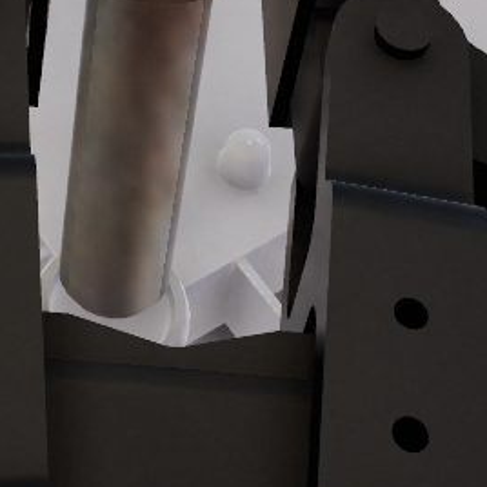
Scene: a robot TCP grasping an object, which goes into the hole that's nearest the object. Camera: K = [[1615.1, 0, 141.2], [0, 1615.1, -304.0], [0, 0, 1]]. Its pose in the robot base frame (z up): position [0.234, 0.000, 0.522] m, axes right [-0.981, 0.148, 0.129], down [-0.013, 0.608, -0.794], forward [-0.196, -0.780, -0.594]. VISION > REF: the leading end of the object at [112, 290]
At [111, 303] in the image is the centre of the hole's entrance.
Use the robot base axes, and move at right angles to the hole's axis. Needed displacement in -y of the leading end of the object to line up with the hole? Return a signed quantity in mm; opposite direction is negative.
-0.4
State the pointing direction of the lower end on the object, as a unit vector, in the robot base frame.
[0.05, 0.23, -0.97]
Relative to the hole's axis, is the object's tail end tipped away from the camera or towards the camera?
away
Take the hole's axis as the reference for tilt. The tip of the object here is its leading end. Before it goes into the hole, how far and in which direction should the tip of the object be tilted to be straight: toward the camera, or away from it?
14° away from the camera
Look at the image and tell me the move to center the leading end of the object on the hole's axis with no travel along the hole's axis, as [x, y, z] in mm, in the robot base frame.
[-0.1, 0.4, 0.0]
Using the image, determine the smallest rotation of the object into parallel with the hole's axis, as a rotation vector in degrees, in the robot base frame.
[-13, 3, 0]
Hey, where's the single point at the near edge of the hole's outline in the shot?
[100, 358]
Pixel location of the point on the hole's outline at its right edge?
[172, 317]
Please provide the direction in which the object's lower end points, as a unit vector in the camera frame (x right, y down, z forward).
[-0.14, 0.91, 0.38]
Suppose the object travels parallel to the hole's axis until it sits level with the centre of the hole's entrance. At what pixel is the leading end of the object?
[110, 300]
